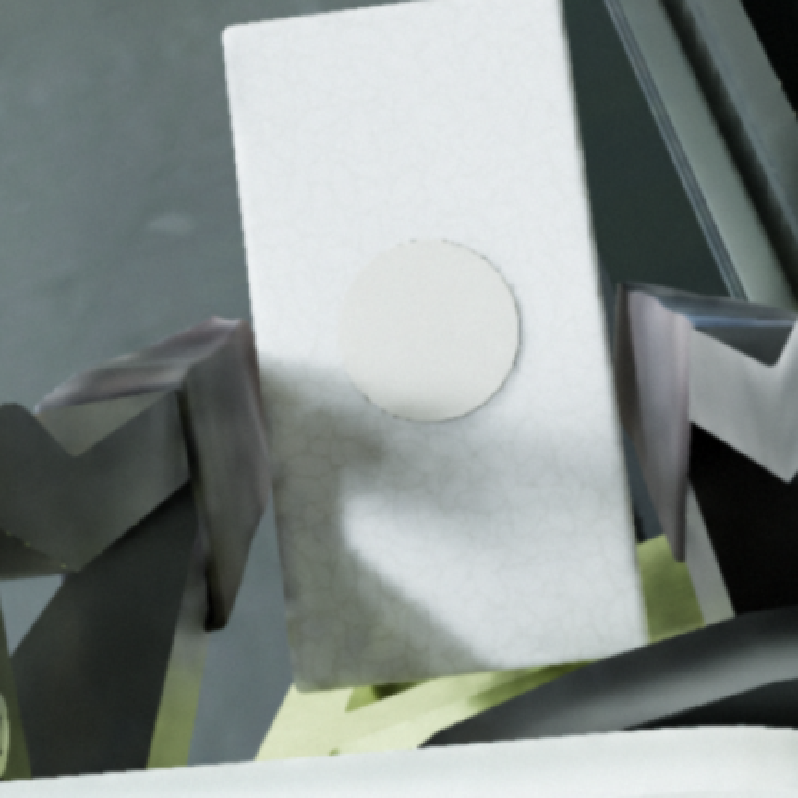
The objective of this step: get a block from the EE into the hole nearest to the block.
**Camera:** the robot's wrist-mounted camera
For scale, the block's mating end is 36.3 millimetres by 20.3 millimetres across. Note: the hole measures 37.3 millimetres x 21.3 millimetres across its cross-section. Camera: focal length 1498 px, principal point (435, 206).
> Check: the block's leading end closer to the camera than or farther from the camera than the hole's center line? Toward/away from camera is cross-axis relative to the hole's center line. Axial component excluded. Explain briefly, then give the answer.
Leading end at (474, 656), hole at (481, 722)
Gap along the axis ≈ 6.0 mm
Pushed straight in, it lands at (495, 709)
Its miss has a component of 6.1 px farther from the camera
Scale that way ≈ 2.81 px/mm
Offset = 6.1 / 2.81 = 2.2 mm
Final answer: farther
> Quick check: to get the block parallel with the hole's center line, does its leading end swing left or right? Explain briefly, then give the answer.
Leading end at (474, 656)
50 mm back along its center line: (418, 195)
If it were straight, that would be at (302, 222)
The difference has a component of 118.5 px right
At about 9.16 px/mm, that's 118.5 / 9.16 = 12.9 mm
Its rear end leans asin(12.9 / 50) = 15° that way, so its leading end points left
Final answer: right
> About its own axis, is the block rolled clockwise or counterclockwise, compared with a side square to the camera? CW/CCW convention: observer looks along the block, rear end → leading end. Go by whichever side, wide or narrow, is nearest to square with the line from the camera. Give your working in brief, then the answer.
Across its leading end, its midline runs from (307, 676) to (644, 637)
Square to the camera, that would run from (306, 678) to (643, 635)
So it's rolled about 3° clockwise
Final answer: clockwise
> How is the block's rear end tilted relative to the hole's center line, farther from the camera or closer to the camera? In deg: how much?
farther, 3 degrees
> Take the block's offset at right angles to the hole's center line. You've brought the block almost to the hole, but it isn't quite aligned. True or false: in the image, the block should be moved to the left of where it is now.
True
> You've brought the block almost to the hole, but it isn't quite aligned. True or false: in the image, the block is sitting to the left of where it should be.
False
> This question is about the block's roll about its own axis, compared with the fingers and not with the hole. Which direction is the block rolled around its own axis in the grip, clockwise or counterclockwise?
clockwise
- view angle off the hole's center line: 73 degrees
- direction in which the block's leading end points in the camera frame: [0.12, 0.99, -0.11]
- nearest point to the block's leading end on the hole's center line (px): (459, 669)
